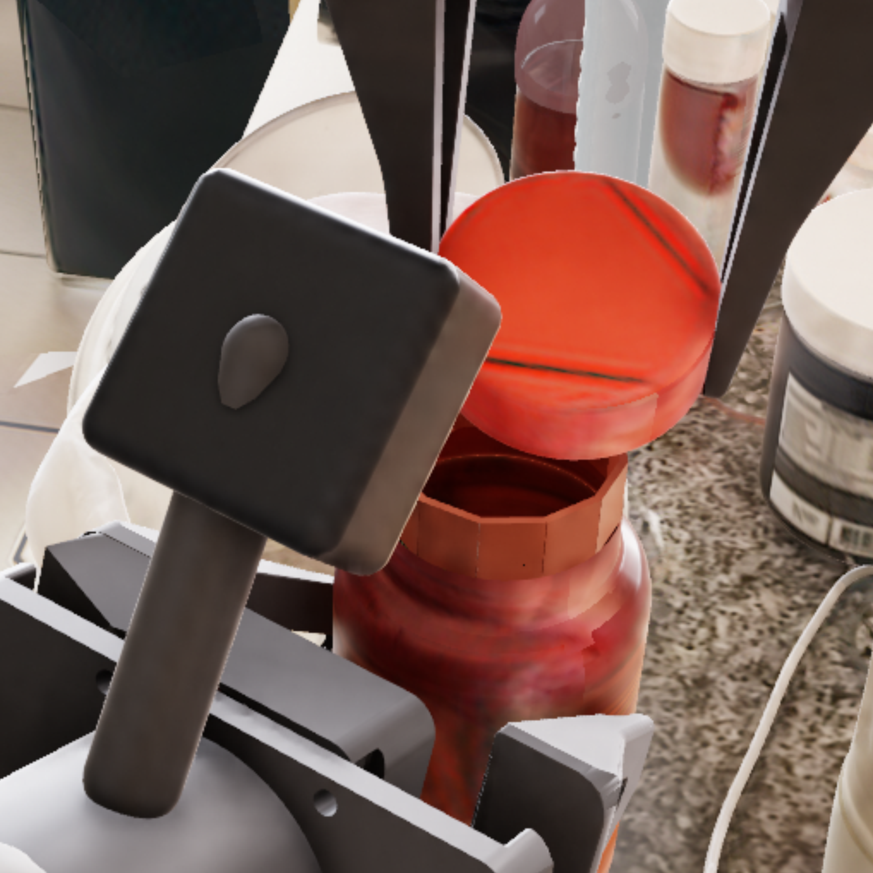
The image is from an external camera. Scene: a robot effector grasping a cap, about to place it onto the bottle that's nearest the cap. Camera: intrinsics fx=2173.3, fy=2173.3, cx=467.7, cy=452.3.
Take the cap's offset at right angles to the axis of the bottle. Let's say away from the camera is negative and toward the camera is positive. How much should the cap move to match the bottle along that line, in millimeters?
+11 mm
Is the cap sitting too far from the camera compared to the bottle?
Yes
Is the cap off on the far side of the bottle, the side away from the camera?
Yes
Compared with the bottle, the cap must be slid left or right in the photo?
Left
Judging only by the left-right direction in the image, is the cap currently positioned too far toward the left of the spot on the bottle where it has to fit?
No
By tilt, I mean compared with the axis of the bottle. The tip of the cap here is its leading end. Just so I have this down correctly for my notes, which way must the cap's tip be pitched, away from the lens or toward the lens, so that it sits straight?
Toward
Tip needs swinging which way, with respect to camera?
Toward the camera.
